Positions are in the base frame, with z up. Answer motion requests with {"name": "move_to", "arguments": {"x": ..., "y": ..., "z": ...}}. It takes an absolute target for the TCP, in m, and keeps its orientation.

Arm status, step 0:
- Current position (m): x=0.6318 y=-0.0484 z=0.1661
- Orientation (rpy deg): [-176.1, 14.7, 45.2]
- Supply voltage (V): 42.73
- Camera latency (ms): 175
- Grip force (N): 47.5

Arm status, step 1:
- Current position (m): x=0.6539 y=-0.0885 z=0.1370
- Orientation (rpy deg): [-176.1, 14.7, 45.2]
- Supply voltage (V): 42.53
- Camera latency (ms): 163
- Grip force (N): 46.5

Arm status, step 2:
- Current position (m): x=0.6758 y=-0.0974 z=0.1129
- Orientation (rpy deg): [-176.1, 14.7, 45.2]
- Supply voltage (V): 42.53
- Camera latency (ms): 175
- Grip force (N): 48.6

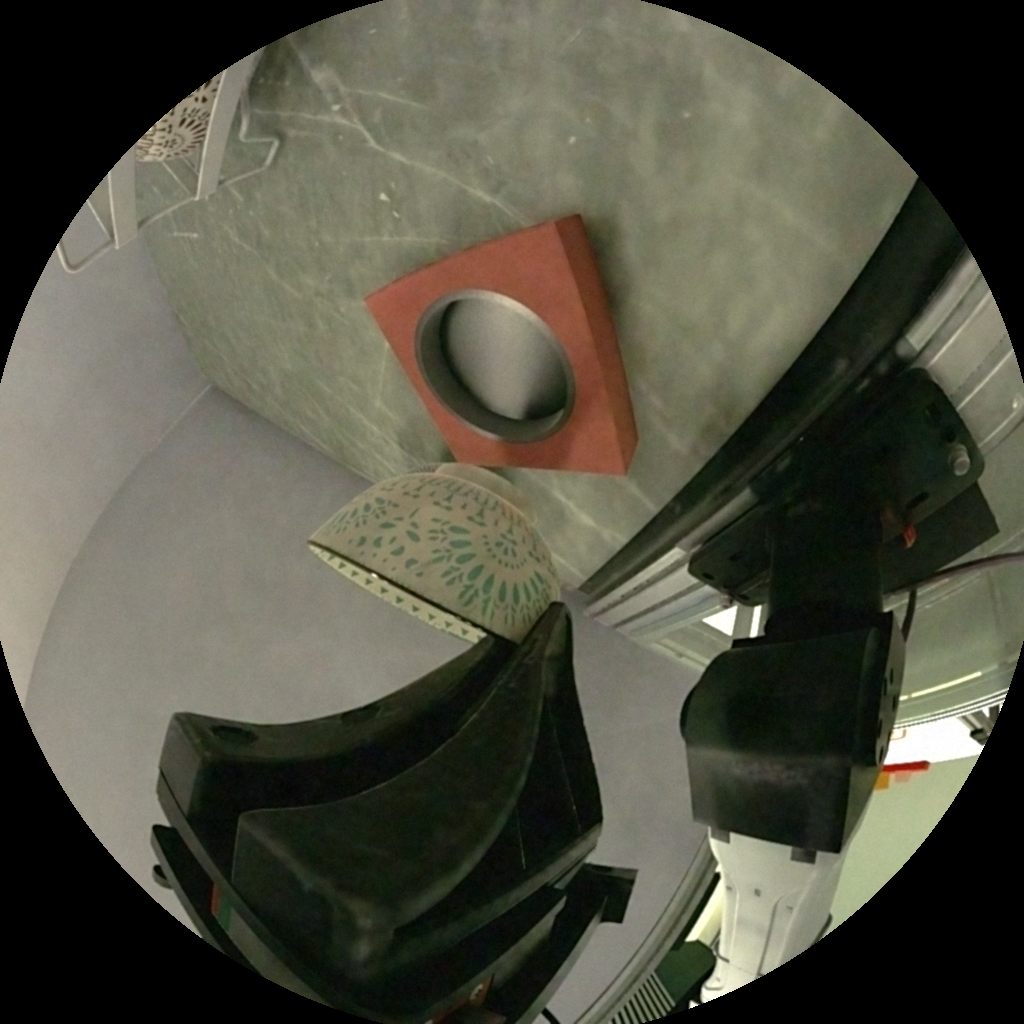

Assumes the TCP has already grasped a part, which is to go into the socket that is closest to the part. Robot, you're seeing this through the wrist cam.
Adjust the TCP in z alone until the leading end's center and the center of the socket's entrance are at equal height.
{"name": "move_to", "arguments": {"x": 0.6758, "y": -0.0974, "z": 0.0719}}
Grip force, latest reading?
48.6 N
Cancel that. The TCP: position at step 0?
x=0.6318 y=-0.0484 z=0.1661
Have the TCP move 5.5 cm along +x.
{"name": "move_to", "arguments": {"x": 0.7308, "y": -0.0974, "z": 0.1129}}
